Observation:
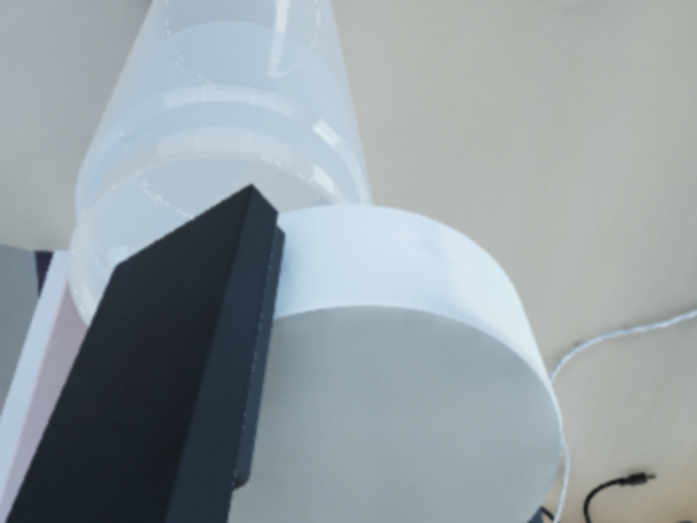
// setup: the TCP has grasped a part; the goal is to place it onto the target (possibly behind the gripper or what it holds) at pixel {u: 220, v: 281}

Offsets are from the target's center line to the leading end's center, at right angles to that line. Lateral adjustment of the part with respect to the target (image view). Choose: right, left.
Left
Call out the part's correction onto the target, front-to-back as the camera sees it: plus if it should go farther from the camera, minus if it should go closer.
+5.9 mm
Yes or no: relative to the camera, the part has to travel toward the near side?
No
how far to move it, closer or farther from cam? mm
farther, 5.9 mm
